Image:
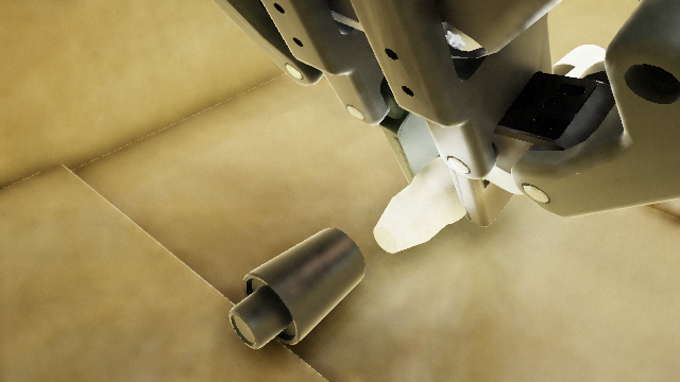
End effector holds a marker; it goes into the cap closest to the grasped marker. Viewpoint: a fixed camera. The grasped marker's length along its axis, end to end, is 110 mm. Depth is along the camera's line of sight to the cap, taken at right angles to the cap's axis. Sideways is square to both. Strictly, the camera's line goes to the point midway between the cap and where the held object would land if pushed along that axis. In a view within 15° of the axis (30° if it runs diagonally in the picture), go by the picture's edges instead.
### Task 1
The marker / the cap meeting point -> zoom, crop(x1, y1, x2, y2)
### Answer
crop(290, 140, 510, 360)
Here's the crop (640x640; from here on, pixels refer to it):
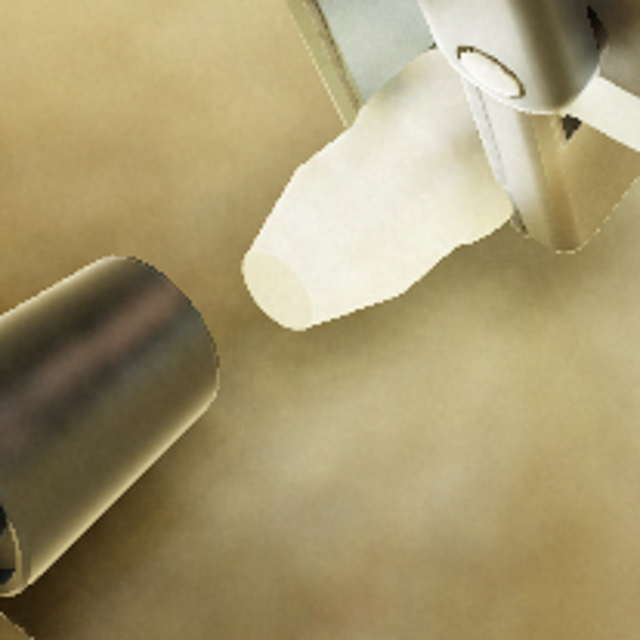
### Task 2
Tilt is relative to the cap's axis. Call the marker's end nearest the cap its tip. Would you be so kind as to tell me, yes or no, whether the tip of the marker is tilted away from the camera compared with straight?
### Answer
Yes
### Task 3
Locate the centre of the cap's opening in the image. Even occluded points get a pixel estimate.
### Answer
(150,334)
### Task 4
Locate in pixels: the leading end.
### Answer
(277,290)
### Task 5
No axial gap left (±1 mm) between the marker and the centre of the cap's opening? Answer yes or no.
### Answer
No
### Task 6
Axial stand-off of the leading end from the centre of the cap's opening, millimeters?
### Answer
13 mm
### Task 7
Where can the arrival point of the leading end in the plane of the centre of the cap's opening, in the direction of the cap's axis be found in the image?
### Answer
(177,370)
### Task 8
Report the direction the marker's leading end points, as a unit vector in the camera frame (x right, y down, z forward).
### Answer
[-0.70, 0.50, -0.51]
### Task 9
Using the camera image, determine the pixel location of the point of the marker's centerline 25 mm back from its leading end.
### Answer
(452,145)
